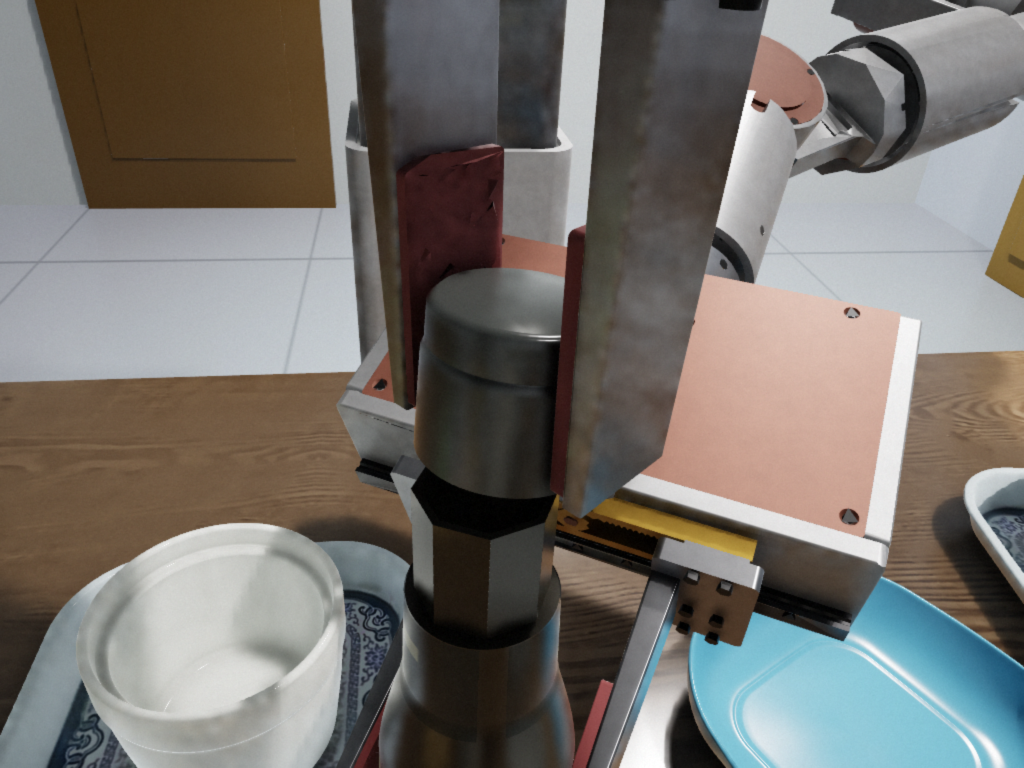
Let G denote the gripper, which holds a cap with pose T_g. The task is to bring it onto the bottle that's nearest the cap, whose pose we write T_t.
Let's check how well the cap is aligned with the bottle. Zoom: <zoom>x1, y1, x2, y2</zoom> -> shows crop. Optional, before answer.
<zoom>330, 190, 770, 630</zoom>
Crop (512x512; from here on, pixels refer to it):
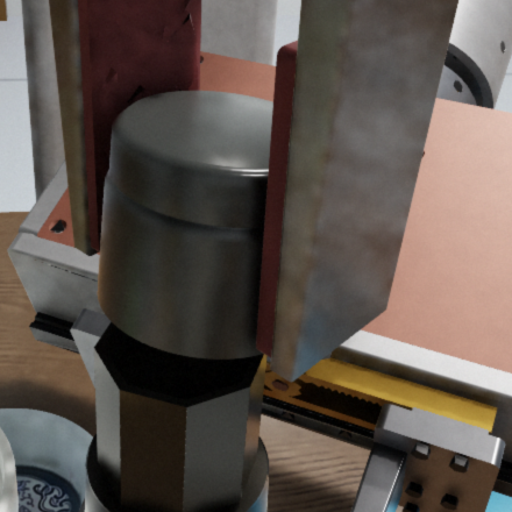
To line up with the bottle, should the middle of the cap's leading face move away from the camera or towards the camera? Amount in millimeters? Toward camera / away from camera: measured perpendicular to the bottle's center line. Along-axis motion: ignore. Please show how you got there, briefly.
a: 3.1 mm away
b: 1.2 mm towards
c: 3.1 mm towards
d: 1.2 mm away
Leading end at [203, 296], bottle at [181, 345]
Gap along the axis ≈ 7.0 mm
Pushed straight on, it lands at [201, 333]
Its miss has a component of 13.5 px away from the camera
Scale that way ≈ 4.29 px/mm
Offset = 13.5 / 4.29 = 3.1 mm
=> c
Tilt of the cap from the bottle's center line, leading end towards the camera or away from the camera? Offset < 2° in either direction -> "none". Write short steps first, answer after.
If it were straight, the cap would be seen about 53° from end-on
It's seen about 58° from end-on
Its back end leans 58 - 53 = 5° away from the camera, so its leading end points towards the camera
=> Towards
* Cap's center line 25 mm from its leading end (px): [223, 139]
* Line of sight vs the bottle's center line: 50°
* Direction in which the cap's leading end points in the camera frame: [-0.11, 0.88, 0.46]
